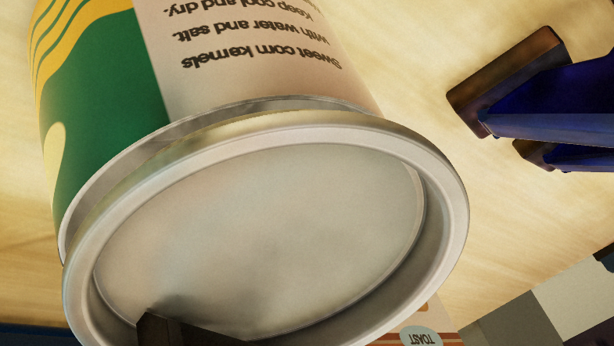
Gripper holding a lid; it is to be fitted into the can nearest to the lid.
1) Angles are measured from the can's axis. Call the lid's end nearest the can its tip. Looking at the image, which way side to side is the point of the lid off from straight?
Right
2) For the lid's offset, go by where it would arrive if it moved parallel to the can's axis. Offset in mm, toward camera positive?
4 mm
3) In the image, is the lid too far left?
No
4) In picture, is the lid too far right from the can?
Yes
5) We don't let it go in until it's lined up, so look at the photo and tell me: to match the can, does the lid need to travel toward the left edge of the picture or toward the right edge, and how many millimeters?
Toward the left edge, 3 mm
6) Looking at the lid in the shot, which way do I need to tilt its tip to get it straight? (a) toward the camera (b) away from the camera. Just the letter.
a
